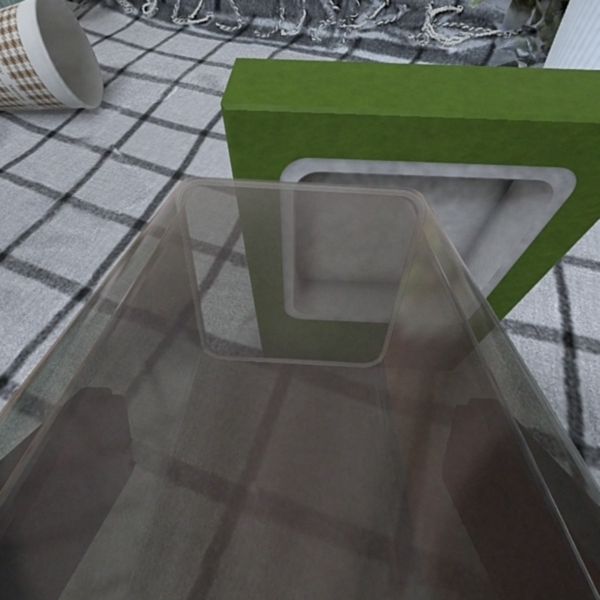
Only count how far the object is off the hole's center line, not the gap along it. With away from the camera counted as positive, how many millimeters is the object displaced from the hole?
-5 mm
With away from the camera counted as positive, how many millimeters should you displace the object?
5 mm
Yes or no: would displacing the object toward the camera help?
No
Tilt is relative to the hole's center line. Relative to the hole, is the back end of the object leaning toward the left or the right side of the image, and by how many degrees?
Toward the right side, 3 degrees
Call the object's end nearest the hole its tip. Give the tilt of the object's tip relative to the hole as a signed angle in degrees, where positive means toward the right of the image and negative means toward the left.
-3°
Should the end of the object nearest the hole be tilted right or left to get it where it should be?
right
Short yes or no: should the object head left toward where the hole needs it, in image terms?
No
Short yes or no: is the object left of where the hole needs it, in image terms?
Yes
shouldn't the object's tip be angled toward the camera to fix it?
yes
